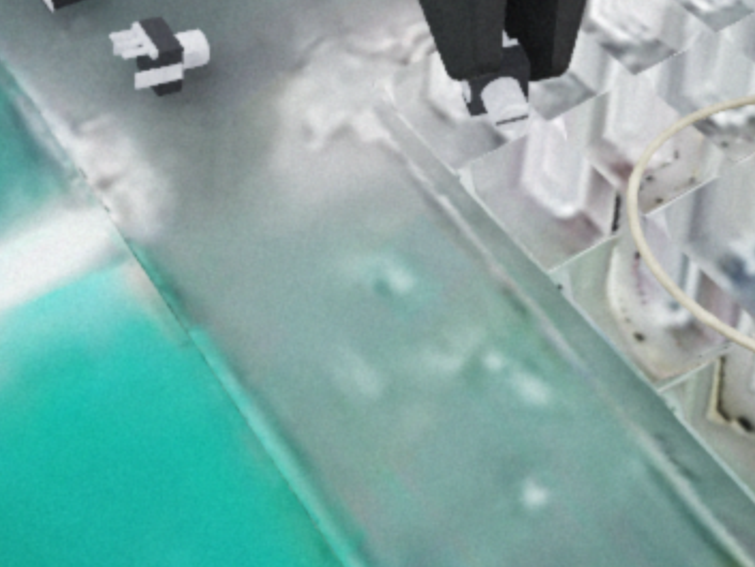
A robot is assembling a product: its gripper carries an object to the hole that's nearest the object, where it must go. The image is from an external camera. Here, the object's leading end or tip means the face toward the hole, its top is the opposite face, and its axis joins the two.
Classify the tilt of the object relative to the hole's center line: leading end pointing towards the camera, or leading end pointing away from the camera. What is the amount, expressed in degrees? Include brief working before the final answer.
Leading end at (494, 100)
10 mm back along its center line: (496, 58)
If it were straight, that would be at (499, 54)
The difference has a component of 4.4 px towards the camera
At about 4.28 px/mm, that's 4.4 / 4.28 = 1.0 mm
Its top leans asin(1.0 / 10) = 6° that way, so its leading end points away from the camera
=> 6° away
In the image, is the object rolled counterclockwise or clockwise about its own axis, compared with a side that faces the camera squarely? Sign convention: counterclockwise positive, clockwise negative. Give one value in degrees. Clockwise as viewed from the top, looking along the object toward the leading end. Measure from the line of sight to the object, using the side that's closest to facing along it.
+20
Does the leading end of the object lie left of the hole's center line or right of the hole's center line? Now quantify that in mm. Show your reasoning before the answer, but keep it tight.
Leading end at (494, 100), hole at (458, 103)
Gap along the axis ≈ 1.6 mm
Pushed straight in, it lands at (494, 106)
Its miss has a component of 35.4 px right
Scale that way ≈ 6.08 px/mm
Offset = 35.4 / 6.08 = 5.8 mm
=> 5.8 mm right
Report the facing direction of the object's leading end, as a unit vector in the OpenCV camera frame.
[0.08, 0.57, 0.82]
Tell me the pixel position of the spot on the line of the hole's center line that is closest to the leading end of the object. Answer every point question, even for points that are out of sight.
(459, 97)
